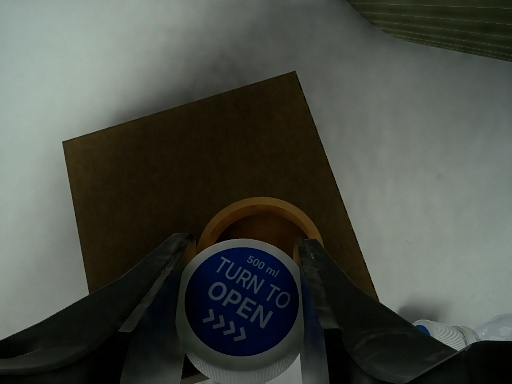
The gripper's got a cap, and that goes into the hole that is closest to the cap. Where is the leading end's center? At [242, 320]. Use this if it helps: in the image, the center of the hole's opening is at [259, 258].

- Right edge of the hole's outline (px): [316, 257]
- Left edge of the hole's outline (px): [203, 259]
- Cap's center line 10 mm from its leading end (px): [242, 306]
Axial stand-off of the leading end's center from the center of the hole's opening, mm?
Hard to tell from nearly end-on: roughly 6 to 23 mm. A side view would help.
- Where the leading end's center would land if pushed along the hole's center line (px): [251, 329]
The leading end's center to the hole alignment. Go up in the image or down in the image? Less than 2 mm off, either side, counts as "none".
Up
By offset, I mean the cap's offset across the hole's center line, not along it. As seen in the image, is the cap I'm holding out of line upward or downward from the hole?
downward
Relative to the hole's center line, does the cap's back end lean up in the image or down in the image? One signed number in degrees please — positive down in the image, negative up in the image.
-11
